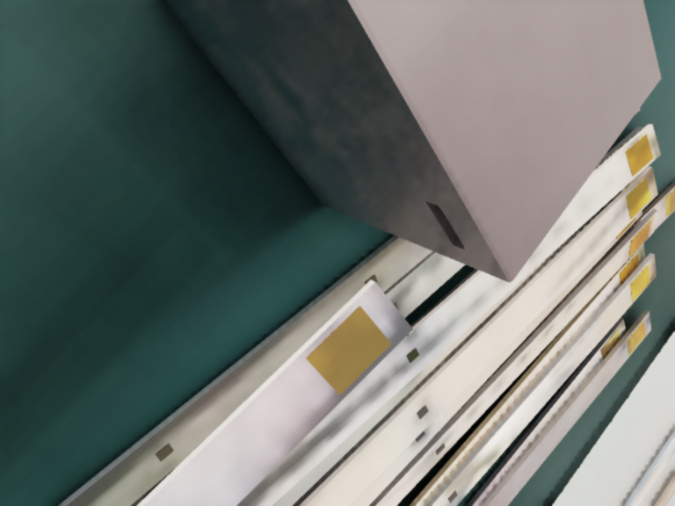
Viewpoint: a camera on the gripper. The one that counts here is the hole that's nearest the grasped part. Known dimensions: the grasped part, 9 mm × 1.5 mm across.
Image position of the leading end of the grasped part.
(392, 304)
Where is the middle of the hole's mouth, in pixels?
(446, 226)
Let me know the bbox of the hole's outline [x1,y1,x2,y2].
[425, 201, 466, 250]
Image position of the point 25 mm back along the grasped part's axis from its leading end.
(251, 443)
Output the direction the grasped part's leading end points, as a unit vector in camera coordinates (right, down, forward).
[0.72, -0.68, 0.17]
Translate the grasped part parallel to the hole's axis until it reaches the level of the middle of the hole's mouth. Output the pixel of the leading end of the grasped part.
(453, 225)
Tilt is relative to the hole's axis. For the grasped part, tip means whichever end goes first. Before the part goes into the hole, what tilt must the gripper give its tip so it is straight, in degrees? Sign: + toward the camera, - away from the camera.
-1.9°
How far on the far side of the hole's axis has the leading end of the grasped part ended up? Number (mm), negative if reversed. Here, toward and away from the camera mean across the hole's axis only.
-2
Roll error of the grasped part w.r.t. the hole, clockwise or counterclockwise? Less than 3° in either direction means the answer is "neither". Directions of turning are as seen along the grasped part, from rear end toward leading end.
counterclockwise
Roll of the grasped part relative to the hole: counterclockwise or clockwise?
counterclockwise
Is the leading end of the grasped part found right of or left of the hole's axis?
right
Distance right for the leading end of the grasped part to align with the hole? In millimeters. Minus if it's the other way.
-1
